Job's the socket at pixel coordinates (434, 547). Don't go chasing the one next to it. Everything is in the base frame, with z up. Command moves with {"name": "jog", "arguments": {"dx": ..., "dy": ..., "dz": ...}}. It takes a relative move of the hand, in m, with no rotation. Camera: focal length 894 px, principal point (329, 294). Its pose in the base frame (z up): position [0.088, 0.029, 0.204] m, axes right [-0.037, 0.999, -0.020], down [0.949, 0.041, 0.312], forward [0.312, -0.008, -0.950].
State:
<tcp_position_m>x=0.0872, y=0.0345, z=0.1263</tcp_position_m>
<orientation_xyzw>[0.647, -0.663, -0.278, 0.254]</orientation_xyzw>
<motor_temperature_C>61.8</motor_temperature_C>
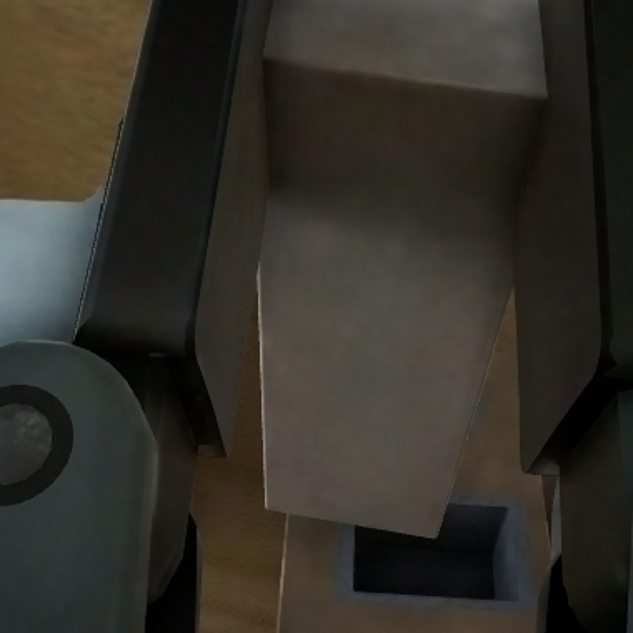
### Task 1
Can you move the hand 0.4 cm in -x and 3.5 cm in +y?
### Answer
{"name": "jog", "arguments": {"dx": -0.0040, "dy": 0.0350, "dz": 0.0000}}
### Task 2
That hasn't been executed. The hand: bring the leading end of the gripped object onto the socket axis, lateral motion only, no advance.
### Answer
{"name": "jog", "arguments": {"dx": 0.0004, "dy": 0.0135, "dz": 0.0002}}
